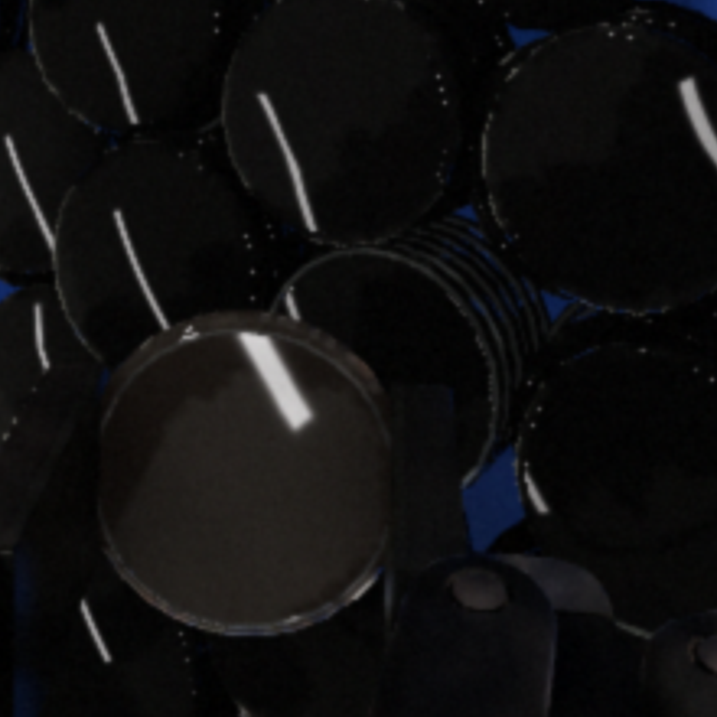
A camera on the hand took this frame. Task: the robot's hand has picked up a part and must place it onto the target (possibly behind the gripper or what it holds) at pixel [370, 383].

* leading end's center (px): x=247, y=465
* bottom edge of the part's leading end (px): x=248, y=621
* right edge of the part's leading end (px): x=409, y=463
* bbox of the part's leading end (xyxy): [88, 307, 408, 621]
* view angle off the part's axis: 28 degrees
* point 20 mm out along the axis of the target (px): x=306, y=434
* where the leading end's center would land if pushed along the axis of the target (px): x=370, y=371
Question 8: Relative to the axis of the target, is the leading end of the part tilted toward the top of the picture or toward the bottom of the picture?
up
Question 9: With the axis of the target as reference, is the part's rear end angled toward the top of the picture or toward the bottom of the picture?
down
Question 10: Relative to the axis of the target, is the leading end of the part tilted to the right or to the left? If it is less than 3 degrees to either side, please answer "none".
left
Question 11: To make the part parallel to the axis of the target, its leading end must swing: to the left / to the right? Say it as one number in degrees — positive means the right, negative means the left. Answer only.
21
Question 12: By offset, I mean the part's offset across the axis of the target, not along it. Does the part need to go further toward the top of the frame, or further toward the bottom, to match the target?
Further toward the bottom
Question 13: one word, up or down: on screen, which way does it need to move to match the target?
down
